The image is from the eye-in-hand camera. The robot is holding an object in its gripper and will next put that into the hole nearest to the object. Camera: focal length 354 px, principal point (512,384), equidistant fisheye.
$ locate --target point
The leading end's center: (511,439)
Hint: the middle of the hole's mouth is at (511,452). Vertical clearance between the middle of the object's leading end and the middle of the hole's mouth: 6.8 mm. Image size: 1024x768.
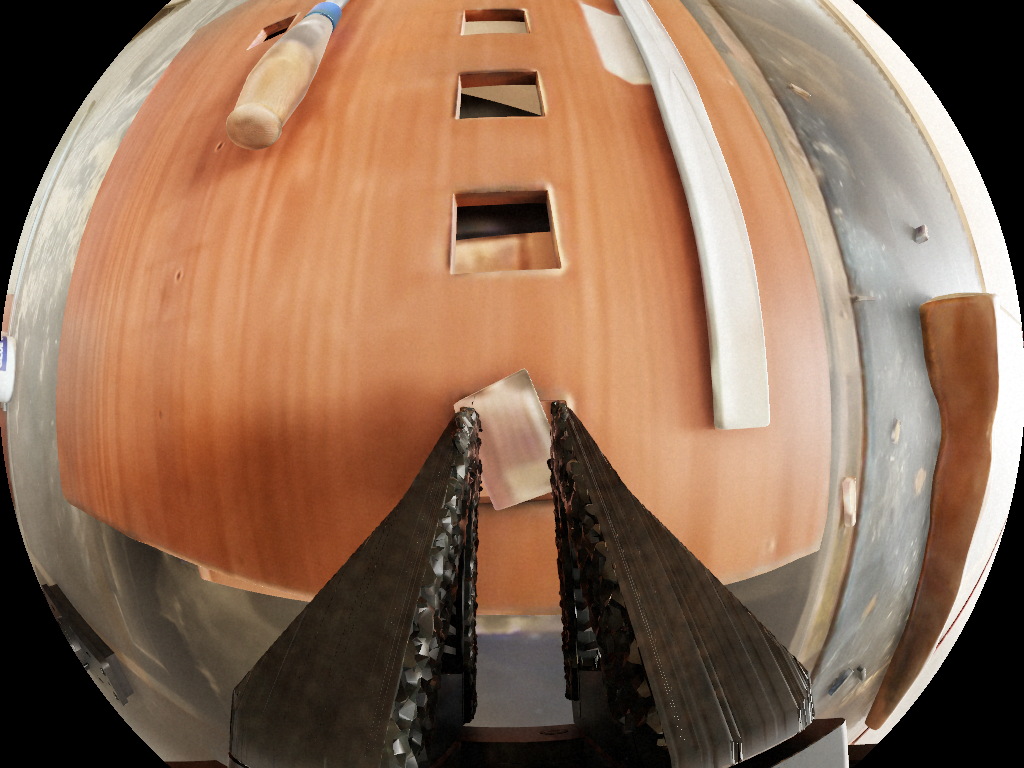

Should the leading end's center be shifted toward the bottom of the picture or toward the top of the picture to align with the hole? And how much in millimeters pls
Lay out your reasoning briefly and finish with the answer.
Leading end at (511,439), hole at (511,452)
Gap along the axis ≈ 6.8 mm
Pushed straight in, it lands at (510,437)
Its miss has a component of 15.0 px toward the top of the picture
Scale that way ≈ 3.35 px/mm
Offset = 15.0 / 3.35 = 4.5 mm
Answer: 4.5 mm down

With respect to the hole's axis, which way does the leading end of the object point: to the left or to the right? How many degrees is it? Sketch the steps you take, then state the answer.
Leading end at (511,439)
10 mm back along its center line: (510,447)
If it were straight, that would be at (511,442)
The difference has a component of 0.7 px to the left
At about 4.03 px/mm, that's 0.7 / 4.03 = 0.2 mm
Its tail end leans asin(0.2 / 10) = 1° that way, so its leading end points to the right
Answer: 1° right

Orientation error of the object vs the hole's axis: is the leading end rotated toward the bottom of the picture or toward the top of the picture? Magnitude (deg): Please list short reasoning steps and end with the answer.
Leading end at (511,439)
10 mm back along its center line: (510,447)
If it were straight, that would be at (511,442)
The difference has a component of 5.1 px toward the bottom of the picture
At about 3.98 px/mm, that's 5.1 / 3.98 = 1.3 mm
Its tail end leans asin(1.3 / 10) = 7° that way, so its leading end points toward the top of the picture
Answer: 7° up

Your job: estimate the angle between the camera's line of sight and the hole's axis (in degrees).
7

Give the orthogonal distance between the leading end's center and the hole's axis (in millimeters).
4.5
